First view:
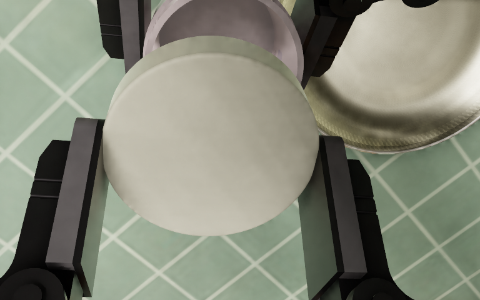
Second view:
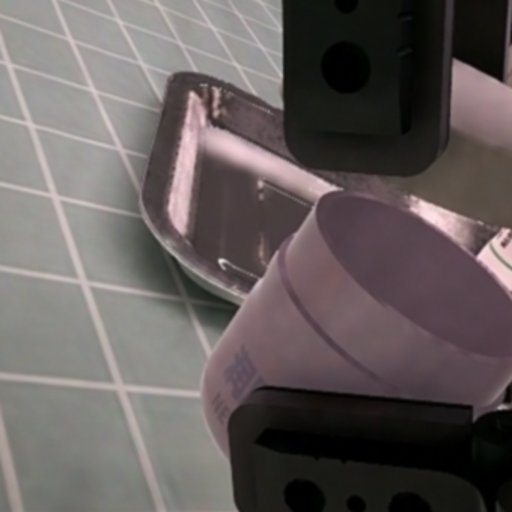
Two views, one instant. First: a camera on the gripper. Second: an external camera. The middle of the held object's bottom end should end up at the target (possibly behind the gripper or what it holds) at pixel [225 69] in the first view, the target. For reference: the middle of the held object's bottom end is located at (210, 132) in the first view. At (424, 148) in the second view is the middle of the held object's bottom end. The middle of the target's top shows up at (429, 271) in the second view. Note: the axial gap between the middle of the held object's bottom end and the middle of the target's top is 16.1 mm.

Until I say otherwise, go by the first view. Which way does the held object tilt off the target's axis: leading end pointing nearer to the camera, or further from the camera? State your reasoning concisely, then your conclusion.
Leading end at (210, 132)
10 mm back along its center line: (212, 153)
If it were straight, that would be at (212, 148)
The difference has a component of 5.0 px further from the camera
At about 3.71 px/mm, that's 5.0 / 3.71 = 1.3 mm
Its rear end leans asin(1.3 / 10) = 7° that way, so its leading end points nearer to the camera
=> Nearer
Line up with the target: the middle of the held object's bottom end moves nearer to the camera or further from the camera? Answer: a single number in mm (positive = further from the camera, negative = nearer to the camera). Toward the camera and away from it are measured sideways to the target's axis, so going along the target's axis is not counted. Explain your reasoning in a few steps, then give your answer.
The first view: leading end at (210, 132), target at (225, 69)
The second view: leading end at (424, 148), target at (429, 271)
Let g be the gap along the axis, d the offset away from the first view's camera, and s the offset to the right in the first view
s ≈ -6.8 mm
In the first view it looks 14.8 mm out along the axis: 0.28 g + 0.96 d + 0.09 s = 14.8
In the second view it looks 16.3 mm out along the axis: 0.93 g - 0.1 d - 0.35 s = 16.3
Solving: g = 16.2 mm, d = 11.3 mm
=> -11.3
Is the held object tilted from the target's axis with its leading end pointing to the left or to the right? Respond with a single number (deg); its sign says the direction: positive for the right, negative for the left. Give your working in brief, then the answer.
Leading end at (210, 132)
10 mm back along its center line: (212, 153)
If it were straight, that would be at (212, 148)
The difference has a component of 1.6 px to the left
At about 4.1 px/mm, that's 1.6 / 4.1 = 0.4 mm
Its rear end leans asin(0.4 / 10) = 2° that way, so its leading end points to the right
=> +2
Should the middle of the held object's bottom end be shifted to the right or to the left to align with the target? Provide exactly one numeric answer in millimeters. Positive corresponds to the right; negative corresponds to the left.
+6.8
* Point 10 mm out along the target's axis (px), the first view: (227, 79)
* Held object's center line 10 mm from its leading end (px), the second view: (450, 95)
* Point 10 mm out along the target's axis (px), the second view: (461, 226)
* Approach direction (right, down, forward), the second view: [-0.53, 0.75, 0.41]
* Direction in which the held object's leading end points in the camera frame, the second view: [-0.41, 0.82, 0.40]
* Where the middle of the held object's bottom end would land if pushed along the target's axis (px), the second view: (374, 222)
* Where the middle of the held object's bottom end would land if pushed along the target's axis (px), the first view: (208, 111)
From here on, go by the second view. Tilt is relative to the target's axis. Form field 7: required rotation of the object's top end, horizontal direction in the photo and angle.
Right, 8°
